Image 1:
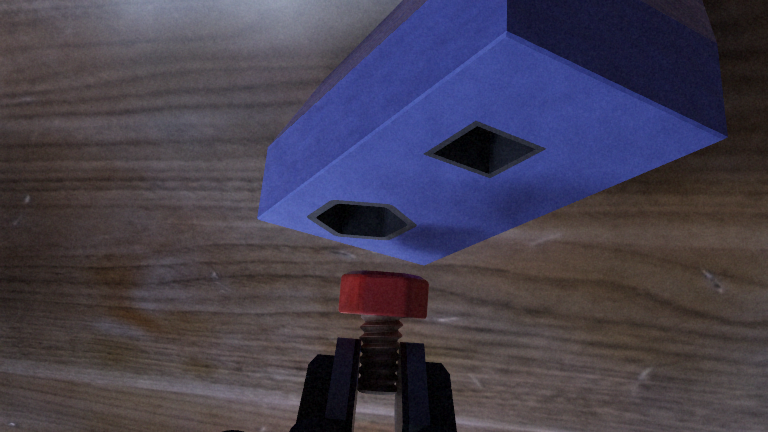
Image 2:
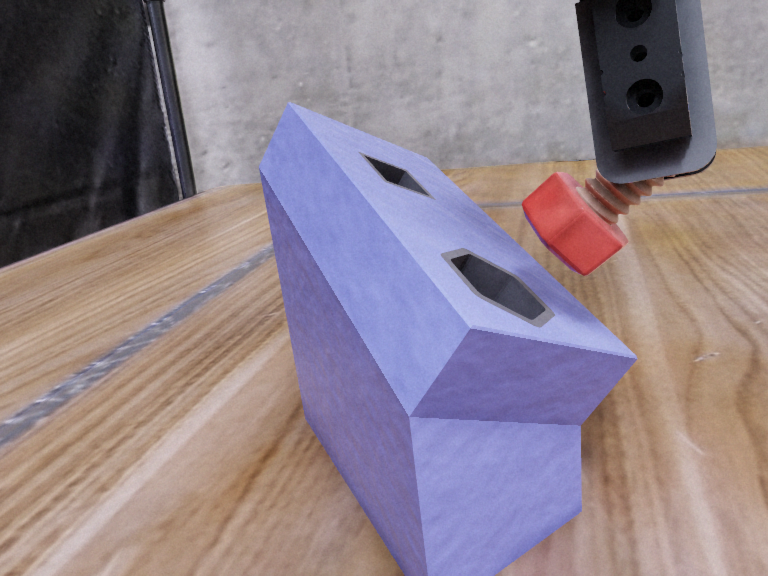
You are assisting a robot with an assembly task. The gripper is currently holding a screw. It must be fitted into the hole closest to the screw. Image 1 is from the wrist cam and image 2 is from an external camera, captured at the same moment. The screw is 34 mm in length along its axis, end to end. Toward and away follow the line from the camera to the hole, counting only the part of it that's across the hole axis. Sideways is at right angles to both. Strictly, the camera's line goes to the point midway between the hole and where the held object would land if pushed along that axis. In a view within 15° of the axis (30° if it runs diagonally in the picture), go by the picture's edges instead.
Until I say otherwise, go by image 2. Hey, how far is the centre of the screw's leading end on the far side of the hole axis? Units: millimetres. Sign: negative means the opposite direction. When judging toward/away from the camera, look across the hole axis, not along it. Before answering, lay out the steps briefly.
Image 2: leading end at (553, 241), hole at (498, 284)
Image 1: leading end at (385, 273), hole at (361, 221)
Let g be the gap along the axis, d the offset away from image 2's camera, and s the offset to the right in image 2
s ≈ 4.6 mm
In image 2 it looks 15.7 mm out along the axis: 0.96 g + 0.29 d = 15.7
In image 1 it looks 8.2 mm across the axis (right is positive): 0.98 d + 0.18 s = 8.2
Solving: g = 14.1 mm, d = 7.5 mm
So: 7.5
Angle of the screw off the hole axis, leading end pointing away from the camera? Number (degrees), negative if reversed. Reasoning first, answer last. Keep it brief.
If it were straight, the screw would be seen about 79° from end-on
It's seen about 78° from end-on
Its back end leans 79 - 78 = 1° closer to the camera, so its leading end points farther from the camera
So: 1
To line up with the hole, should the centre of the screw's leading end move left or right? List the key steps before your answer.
Leading end at (553, 241), hole at (498, 284)
Gap along the axis ≈ 14.1 mm
Pushed straight in, it lands at (519, 288)
Its miss has a component of 19.3 px right
Scale that way ≈ 4.2 px/mm
Offset = 19.3 / 4.2 = 4.6 mm
So: left
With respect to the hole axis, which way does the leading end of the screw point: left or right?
left
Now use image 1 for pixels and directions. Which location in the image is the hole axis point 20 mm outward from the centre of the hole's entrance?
(355, 287)
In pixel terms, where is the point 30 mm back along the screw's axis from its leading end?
(377, 380)
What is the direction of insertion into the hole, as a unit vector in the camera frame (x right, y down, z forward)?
[0.07, -0.92, 0.38]
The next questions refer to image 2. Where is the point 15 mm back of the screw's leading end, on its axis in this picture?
(604, 198)
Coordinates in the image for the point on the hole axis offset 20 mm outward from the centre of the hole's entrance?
(547, 214)
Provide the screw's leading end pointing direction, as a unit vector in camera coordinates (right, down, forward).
[-0.65, 0.62, 0.45]
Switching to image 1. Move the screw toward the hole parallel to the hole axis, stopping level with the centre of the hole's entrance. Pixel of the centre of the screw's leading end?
(389, 227)
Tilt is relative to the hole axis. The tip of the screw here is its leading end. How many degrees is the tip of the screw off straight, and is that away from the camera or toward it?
14°, toward the camera
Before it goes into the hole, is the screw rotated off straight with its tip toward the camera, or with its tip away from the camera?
It's rotated with its tip toward the camera.
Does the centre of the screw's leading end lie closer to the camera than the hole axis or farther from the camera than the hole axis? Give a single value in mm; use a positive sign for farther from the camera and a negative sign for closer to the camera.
3.3
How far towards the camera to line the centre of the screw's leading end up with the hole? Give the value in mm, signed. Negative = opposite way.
3.3
